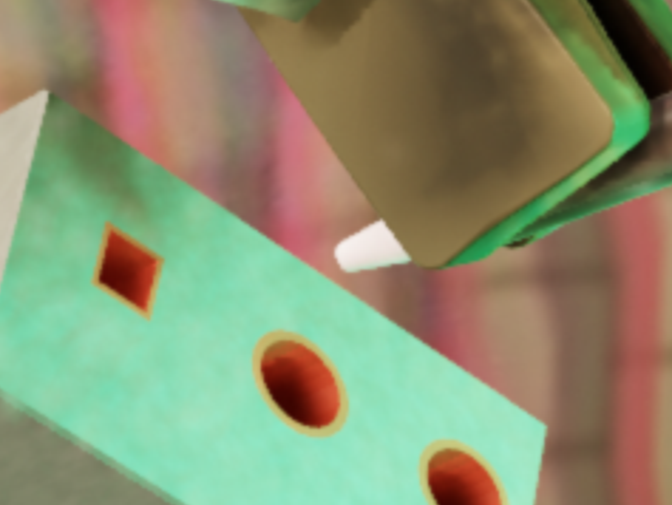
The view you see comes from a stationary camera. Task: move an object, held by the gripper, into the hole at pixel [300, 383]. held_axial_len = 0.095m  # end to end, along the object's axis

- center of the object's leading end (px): [343, 258]
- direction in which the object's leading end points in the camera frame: [-0.86, 0.31, 0.41]
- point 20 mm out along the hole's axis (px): [467, 302]
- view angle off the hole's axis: 47.8°
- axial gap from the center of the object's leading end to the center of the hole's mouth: 12.8 mm
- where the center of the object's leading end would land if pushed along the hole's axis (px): [237, 311]
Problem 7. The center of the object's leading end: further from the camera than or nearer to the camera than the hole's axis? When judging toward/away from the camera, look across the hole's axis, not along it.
nearer
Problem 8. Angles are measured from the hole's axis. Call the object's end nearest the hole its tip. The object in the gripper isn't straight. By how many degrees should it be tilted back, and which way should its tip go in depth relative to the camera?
11.7°, tip away from the camera
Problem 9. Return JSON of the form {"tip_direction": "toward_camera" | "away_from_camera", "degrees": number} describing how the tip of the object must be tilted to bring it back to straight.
{"tip_direction": "away_from_camera", "degrees": 11.7}
